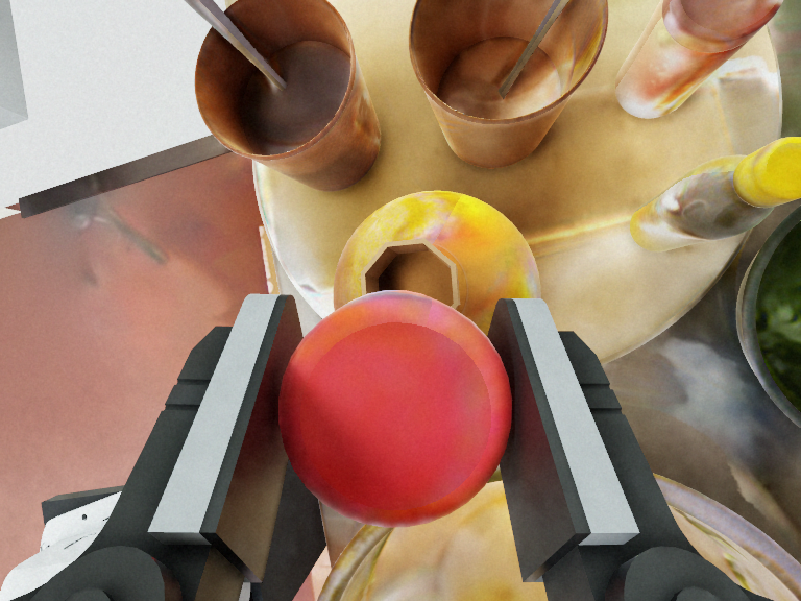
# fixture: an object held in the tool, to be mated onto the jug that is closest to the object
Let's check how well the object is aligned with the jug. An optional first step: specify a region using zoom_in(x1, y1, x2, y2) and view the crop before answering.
zoom_in(200, 130, 620, 550)
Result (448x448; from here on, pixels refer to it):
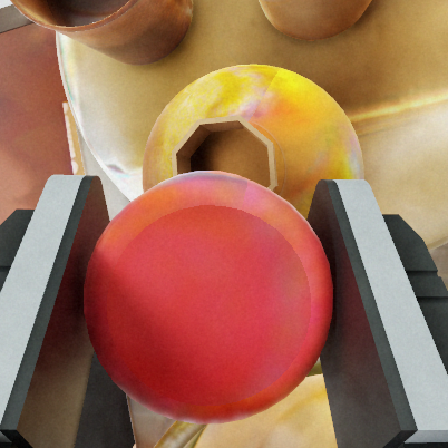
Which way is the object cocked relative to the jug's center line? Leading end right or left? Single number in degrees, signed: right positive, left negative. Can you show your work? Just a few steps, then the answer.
Leading end at (207, 265)
20 mm back along its center line: (209, 301)
If it were straight, that would be at (179, 291)
The difference has a component of 29.9 px right
At about 6.93 px/mm, that's 29.9 / 6.93 = 4.3 mm
Its back end leans asin(4.3 / 20) = 12° that way, so its leading end points left
=> -12
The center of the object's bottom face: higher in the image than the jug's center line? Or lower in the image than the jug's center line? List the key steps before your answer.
Leading end at (207, 265), jug at (222, 168)
Gap along the axis ≈ 35.0 mm
Pushed straight on, it lands at (234, 241)
Its miss has a component of 72.3 px down in the image
Scale that way ≈ 3.69 px/mm
Offset = 72.3 / 3.69 = 19.6 mm
=> Lower
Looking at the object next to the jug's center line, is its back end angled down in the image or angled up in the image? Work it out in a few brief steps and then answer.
Leading end at (207, 265)
20 mm back along its center line: (209, 301)
If it were straight, that would be at (179, 291)
The difference has a component of 10.1 px down in the image
At about 7.14 px/mm, that's 10.1 / 7.14 = 1.4 mm
Its back end leans asin(1.4 / 20) = 4° that way, so its leading end points up in the image
=> Down
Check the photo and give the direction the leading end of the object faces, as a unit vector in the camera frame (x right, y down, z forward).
[-0.03, -0.06, 1.00]
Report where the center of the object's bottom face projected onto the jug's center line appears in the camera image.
(191, 161)
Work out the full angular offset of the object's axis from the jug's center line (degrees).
13°
